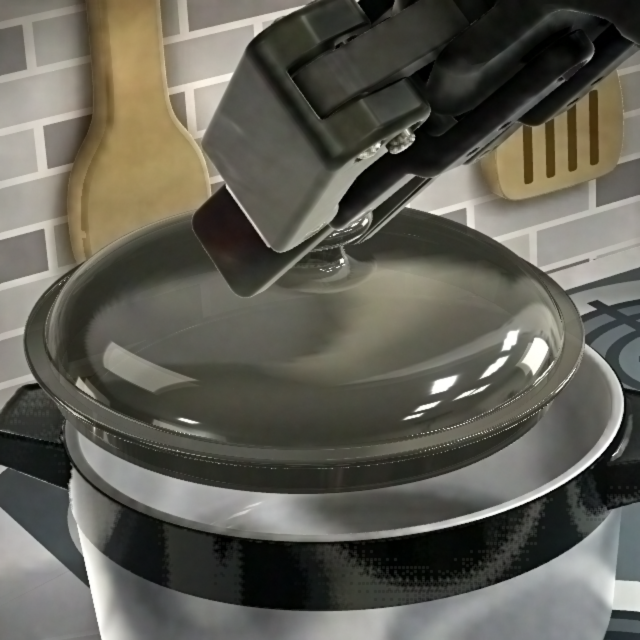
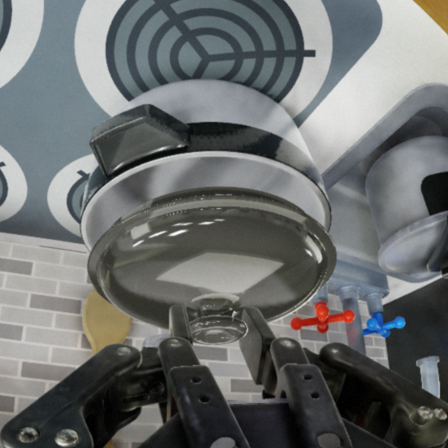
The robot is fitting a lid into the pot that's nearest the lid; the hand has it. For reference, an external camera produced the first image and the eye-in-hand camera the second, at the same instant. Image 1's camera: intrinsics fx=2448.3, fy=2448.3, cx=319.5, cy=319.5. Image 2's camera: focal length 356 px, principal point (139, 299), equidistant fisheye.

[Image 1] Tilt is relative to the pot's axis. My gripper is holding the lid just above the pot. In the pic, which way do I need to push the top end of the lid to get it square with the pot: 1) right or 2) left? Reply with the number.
2

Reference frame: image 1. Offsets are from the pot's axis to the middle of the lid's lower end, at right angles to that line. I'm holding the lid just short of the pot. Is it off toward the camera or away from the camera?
It's off away from the camera.

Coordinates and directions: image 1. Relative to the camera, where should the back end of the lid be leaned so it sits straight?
Away from the camera

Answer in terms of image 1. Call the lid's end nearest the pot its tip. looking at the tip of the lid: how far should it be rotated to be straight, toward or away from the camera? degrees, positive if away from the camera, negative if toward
-3°

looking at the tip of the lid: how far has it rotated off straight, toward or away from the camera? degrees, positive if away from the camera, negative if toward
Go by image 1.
+3°

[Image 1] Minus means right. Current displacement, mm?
8.1 mm
